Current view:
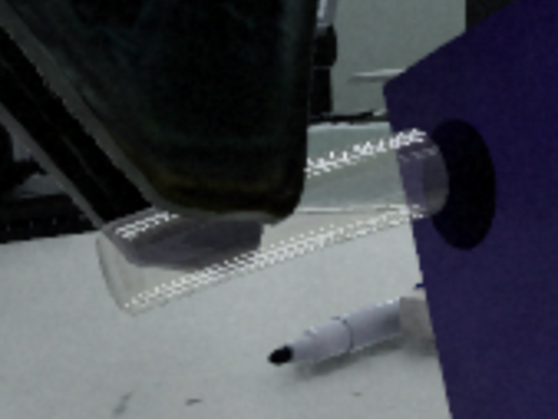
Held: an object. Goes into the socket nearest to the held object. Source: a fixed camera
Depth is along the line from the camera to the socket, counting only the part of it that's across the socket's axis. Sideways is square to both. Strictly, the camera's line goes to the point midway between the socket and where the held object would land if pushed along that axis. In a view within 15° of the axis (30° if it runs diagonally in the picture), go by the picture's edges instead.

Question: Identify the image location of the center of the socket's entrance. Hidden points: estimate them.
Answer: (457, 184)
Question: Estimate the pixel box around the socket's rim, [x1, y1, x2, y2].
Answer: [422, 118, 496, 250]
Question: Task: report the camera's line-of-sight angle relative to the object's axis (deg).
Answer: 56.7 degrees
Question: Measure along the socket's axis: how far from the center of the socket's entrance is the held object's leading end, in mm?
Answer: 1.9 mm
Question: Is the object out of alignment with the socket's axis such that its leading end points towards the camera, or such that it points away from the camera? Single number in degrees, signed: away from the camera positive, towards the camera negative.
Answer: 3.4
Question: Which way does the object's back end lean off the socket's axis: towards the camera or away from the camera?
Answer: towards
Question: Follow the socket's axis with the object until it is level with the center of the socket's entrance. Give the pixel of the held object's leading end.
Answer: (435, 171)
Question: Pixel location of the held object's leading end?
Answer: (420, 172)
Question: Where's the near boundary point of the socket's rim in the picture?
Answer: (496, 181)
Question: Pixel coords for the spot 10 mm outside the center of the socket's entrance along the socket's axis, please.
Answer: (372, 194)
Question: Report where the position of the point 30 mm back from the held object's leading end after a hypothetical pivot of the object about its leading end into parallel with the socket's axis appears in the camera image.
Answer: (147, 215)
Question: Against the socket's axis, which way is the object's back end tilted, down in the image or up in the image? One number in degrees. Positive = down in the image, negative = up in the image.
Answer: 7.5
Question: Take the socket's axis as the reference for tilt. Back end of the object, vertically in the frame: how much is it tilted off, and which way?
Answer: 7.5°, down
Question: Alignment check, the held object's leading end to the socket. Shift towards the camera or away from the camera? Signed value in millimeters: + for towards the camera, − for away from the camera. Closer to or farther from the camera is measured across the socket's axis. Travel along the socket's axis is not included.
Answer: 4.1
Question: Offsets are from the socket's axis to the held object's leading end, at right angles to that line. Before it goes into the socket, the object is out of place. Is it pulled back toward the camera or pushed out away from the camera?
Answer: Pushed out
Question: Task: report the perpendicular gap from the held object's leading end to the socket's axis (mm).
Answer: 4.5 mm
